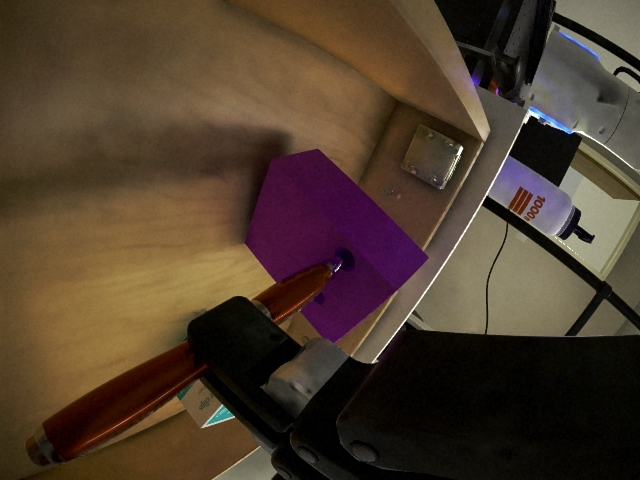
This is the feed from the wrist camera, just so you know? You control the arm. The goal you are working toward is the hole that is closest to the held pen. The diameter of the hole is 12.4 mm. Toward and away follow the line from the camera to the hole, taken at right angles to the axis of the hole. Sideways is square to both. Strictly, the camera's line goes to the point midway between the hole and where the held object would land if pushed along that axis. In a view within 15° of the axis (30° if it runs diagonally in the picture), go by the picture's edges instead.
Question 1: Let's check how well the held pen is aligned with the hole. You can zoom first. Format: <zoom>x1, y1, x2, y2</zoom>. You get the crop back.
<zoom>270, 230, 380, 340</zoom>
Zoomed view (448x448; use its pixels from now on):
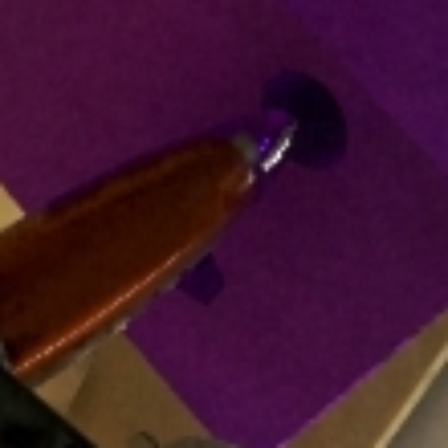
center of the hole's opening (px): [303, 120]
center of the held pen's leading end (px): [287, 126]
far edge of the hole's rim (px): [272, 140]
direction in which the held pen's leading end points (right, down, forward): [0.55, -0.28, 0.78]
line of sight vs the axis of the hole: 47 deg
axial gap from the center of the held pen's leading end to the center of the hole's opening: 2.1 mm
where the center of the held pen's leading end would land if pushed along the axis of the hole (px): [298, 119]
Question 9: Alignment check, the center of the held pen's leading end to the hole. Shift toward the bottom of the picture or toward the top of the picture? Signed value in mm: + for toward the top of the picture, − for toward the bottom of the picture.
-0.4
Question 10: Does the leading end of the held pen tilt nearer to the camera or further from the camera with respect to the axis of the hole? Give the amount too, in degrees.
10 deg further
